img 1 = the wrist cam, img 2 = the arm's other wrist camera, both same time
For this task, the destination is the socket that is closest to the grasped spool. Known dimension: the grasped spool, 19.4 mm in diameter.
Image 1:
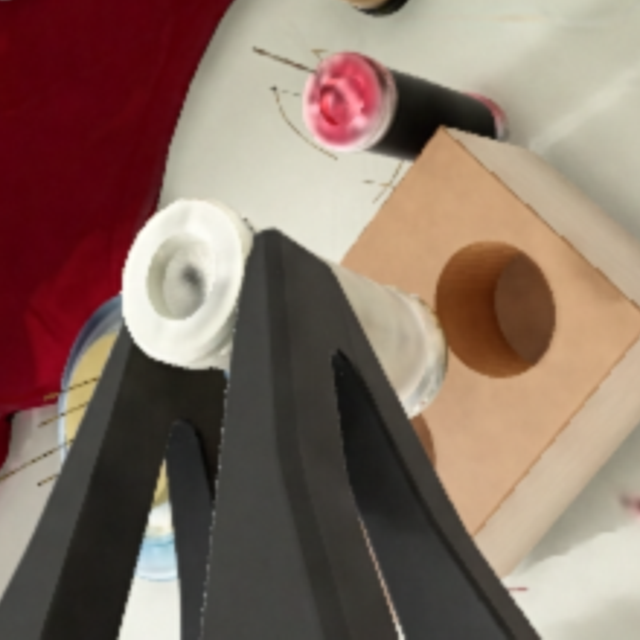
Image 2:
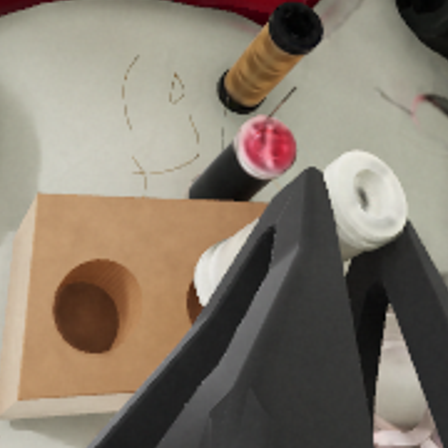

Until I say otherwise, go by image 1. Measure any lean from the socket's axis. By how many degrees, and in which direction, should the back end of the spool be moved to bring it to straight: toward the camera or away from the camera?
5°, away from the camera
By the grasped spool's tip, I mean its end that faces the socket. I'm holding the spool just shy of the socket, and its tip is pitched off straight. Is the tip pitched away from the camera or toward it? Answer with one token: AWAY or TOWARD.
AWAY
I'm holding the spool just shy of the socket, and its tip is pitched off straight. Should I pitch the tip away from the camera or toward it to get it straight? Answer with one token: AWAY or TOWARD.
TOWARD
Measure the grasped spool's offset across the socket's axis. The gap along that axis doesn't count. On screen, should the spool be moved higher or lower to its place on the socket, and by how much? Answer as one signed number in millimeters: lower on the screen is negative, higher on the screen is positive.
+6.6 mm
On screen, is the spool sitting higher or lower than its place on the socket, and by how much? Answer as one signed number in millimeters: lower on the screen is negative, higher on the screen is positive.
-6.6 mm
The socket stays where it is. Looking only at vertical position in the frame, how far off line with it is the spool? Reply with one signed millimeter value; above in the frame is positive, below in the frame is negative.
-6.6 mm
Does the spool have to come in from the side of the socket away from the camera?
Yes
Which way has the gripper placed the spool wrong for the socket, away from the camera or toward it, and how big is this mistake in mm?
Away from the camera, 6.2 mm.
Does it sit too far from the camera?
Yes.
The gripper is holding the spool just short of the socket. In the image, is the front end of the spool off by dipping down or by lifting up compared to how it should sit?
down
